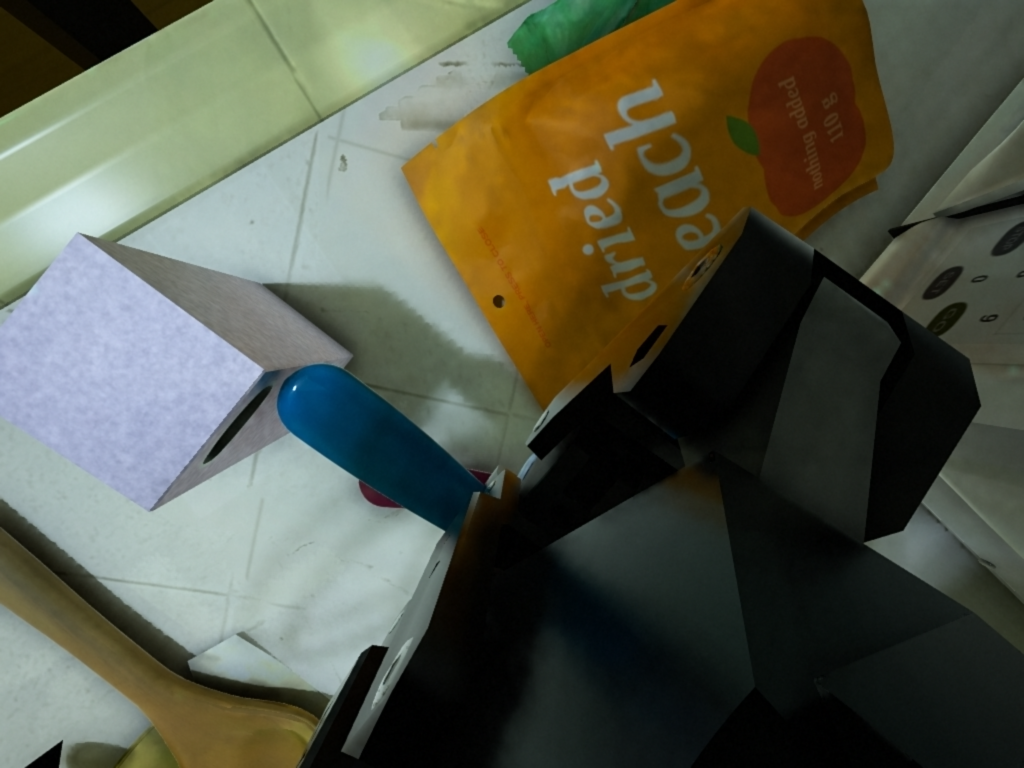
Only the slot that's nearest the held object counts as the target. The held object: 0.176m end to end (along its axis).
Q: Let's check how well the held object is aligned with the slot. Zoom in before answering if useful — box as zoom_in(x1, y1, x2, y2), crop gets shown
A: zoom_in(60, 150, 520, 610)
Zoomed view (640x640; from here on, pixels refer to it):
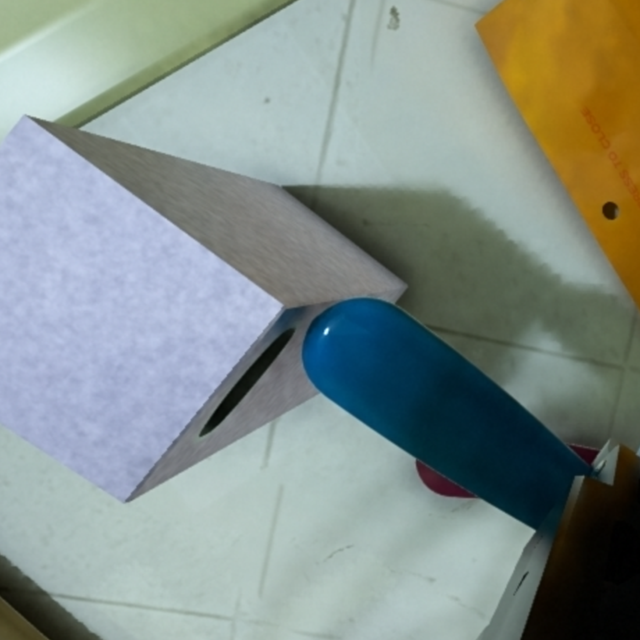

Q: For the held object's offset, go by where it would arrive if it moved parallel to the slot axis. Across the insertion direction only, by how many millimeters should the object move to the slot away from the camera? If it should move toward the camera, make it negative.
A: +6.5 mm

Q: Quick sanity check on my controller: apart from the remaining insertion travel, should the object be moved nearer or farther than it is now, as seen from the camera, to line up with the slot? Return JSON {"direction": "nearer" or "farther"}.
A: {"direction": "farther"}

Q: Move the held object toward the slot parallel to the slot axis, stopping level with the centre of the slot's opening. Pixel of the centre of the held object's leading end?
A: [304, 310]

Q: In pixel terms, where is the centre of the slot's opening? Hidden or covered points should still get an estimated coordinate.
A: [247, 381]

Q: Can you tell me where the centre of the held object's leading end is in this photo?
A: [315, 318]

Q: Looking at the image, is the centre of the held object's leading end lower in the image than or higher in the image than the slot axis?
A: higher

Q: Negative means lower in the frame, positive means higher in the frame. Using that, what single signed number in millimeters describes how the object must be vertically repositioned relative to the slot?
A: -16.7 mm

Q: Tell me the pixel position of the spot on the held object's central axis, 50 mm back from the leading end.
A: [519, 468]

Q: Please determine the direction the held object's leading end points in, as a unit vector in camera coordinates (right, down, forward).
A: [-0.76, -0.63, -0.18]
